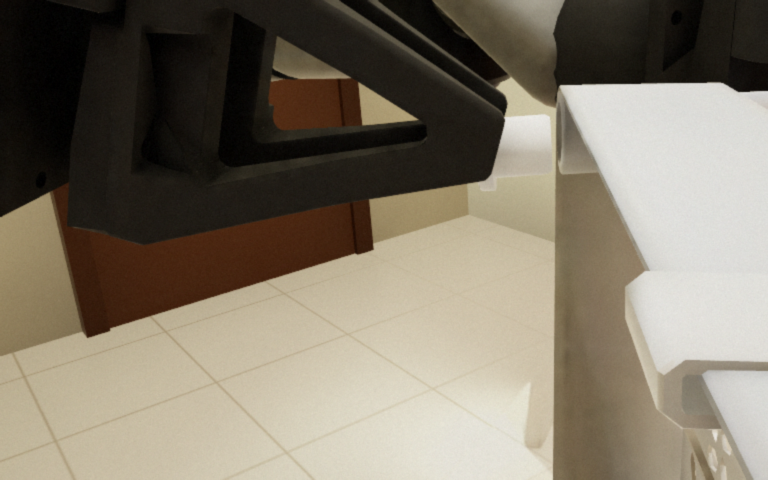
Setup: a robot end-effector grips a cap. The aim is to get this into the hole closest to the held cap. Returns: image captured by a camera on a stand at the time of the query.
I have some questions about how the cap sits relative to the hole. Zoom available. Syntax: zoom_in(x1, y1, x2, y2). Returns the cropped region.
zoom_in(480, 50, 640, 210)
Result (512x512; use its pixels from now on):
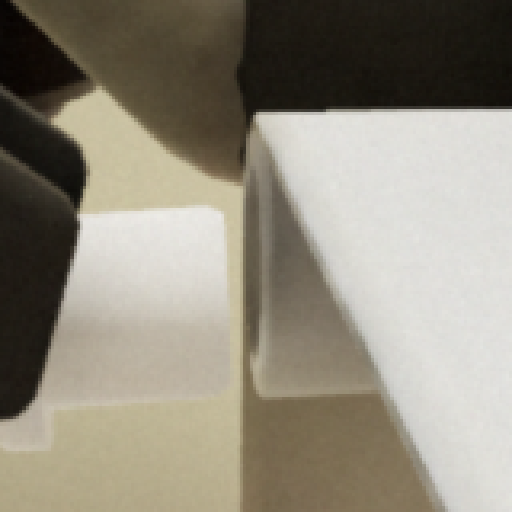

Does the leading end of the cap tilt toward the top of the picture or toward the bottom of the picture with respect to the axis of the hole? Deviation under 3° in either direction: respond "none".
none

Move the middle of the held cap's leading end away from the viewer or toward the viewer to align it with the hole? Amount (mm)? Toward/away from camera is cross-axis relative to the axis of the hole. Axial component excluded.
Hard to tell from this view: somewhere between 2.0 mm toward and 11.0 mm away. I'd look again from closer, or from another side.

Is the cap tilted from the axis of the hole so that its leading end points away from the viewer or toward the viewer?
Toward

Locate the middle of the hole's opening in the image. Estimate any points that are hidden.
(255, 264)

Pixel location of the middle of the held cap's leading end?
(227, 301)

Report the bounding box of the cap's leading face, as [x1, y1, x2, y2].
[222, 205, 232, 396]

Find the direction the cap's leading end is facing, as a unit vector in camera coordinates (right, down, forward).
[0.98, -0.05, -0.21]

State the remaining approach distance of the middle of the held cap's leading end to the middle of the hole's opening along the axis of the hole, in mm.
2.2 mm

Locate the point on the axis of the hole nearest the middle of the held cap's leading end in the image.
(222, 265)

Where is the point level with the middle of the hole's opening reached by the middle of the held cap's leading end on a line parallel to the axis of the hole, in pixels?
(260, 299)

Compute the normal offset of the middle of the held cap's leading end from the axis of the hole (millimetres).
5.3 mm
